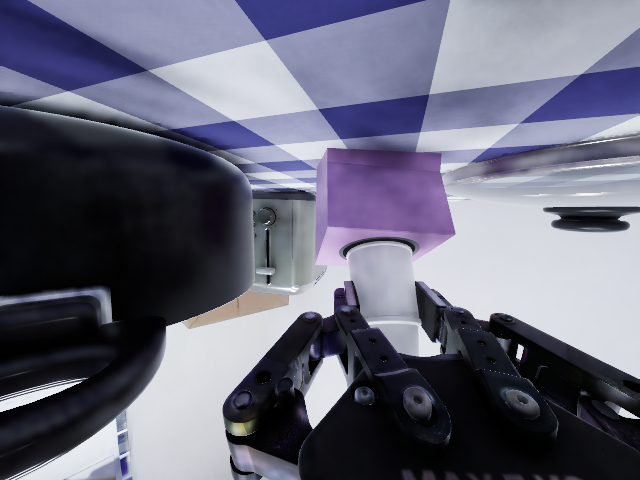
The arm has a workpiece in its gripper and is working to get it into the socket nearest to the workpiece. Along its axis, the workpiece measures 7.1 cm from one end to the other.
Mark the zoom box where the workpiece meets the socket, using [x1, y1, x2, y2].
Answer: [280, 220, 470, 410]
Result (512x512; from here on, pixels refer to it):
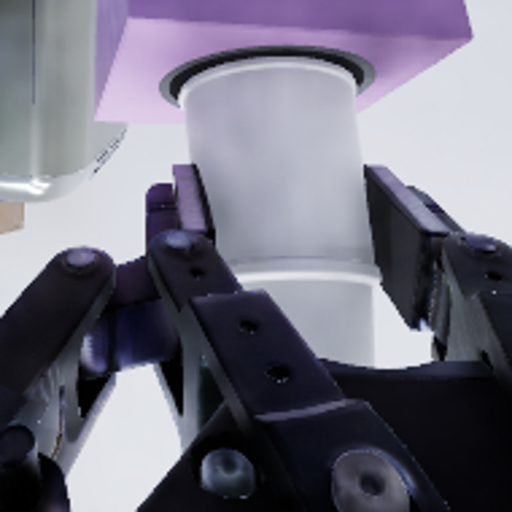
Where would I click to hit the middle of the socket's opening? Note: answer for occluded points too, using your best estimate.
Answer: (264, 86)
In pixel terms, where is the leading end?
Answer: (265, 92)
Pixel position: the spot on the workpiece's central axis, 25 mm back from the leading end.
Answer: (275, 184)
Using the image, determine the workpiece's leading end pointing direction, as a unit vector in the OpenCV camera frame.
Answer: [0.01, -0.89, 0.45]
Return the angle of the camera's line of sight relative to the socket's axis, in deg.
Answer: 70°
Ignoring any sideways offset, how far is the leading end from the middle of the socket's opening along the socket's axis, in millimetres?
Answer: 2.8 mm
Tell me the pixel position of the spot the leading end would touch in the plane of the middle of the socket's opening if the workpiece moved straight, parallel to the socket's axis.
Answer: (264, 82)
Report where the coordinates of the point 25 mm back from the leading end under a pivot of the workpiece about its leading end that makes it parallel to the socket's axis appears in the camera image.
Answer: (274, 185)
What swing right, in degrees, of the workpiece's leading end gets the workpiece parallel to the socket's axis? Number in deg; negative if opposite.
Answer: 1
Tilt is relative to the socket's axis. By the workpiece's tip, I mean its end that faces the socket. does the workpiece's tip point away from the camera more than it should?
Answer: yes
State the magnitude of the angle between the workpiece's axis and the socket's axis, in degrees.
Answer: 3°
